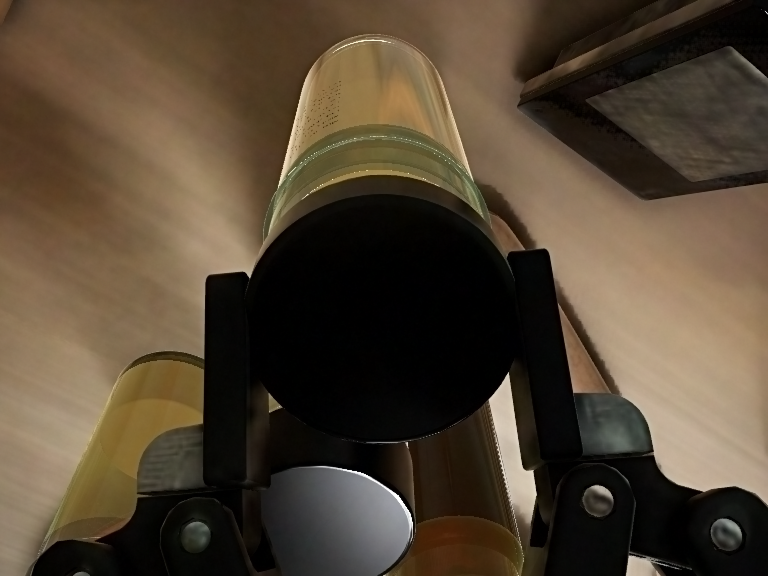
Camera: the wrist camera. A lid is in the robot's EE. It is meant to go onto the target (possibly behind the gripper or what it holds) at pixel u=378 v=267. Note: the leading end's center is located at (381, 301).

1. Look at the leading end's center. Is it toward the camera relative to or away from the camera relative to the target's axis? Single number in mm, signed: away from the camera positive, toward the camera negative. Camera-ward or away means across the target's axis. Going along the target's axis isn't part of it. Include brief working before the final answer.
Leading end at (381, 301), target at (378, 267)
Gap along the axis ≈ 7.8 mm
Pushed straight on, it lands at (381, 280)
Its miss has a component of 13.9 px away from the camera
Scale that way ≈ 4.2 px/mm
Offset = 13.9 / 4.2 = 3.3 mm
Final answer: 3.3
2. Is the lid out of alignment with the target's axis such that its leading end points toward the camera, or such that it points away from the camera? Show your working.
Leading end at (381, 301)
10 mm back along its center line: (382, 324)
If it were straight, that would be at (383, 331)
The difference has a component of 6.8 px toward the camera
At about 4.45 px/mm, that's 6.8 / 4.45 = 1.5 mm
Its rear end leans asin(1.5 / 10) = 9° that way, so its leading end points away from the camera
Final answer: away
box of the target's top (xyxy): [265, 162, 490, 355]
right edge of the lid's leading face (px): (512, 297)
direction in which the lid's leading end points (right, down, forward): [-0.01, -0.40, 0.92]
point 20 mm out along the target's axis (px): (380, 324)
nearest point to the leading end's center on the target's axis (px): (379, 287)
